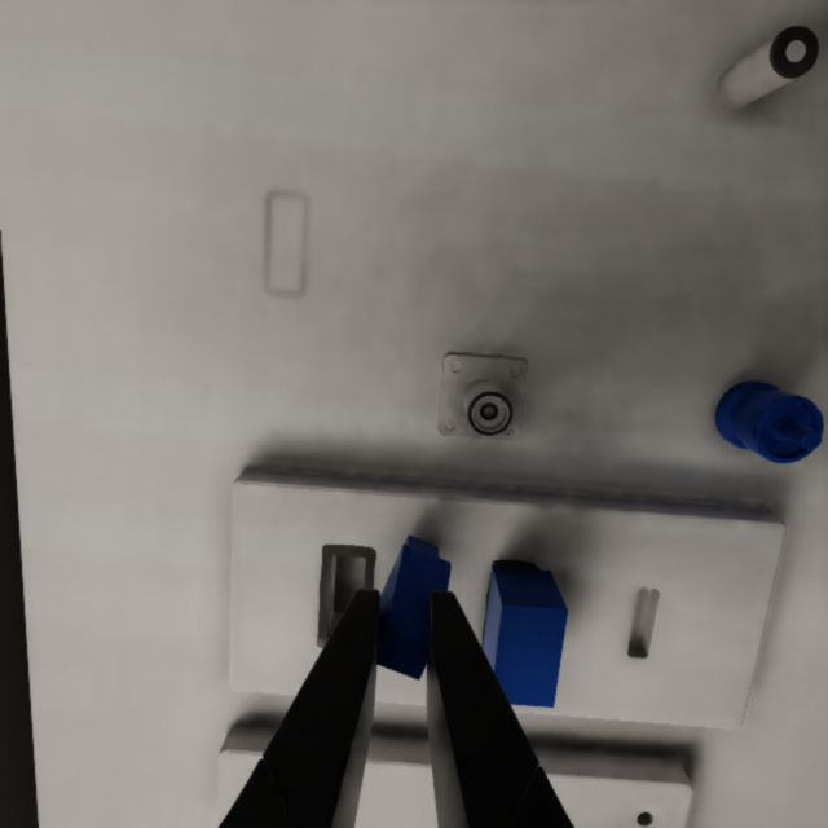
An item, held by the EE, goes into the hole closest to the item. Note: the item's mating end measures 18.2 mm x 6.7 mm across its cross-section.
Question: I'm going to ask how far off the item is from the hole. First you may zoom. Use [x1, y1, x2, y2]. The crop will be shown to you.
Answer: [280, 440, 550, 710]
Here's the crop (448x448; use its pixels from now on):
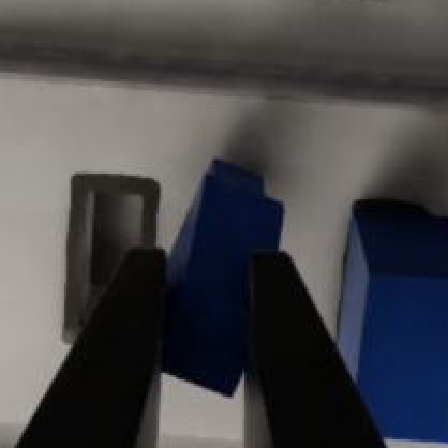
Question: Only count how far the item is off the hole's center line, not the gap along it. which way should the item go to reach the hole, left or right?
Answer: left
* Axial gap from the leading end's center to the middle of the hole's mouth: 3 mm
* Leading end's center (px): (210, 230)
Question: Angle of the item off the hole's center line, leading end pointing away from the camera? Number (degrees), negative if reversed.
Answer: 3
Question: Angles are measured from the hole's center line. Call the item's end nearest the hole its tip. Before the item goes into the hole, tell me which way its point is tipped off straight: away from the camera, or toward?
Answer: Away
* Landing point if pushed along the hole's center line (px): (211, 218)
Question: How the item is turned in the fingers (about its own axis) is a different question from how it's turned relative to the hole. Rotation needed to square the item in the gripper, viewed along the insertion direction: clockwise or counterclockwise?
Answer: Counterclockwise
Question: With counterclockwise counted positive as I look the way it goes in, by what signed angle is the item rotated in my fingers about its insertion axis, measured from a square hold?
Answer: -20°
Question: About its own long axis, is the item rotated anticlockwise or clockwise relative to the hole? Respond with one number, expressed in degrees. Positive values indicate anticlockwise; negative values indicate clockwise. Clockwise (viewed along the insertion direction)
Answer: -18
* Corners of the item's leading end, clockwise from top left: (213, 157), (263, 176), (207, 302), (158, 283)
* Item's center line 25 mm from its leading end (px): (208, 338)
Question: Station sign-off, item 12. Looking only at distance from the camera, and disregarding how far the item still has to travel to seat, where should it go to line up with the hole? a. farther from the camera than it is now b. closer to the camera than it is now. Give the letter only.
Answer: a
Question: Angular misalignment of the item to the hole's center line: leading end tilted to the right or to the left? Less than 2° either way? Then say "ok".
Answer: ok
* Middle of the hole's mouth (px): (110, 261)
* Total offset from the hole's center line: 14 mm
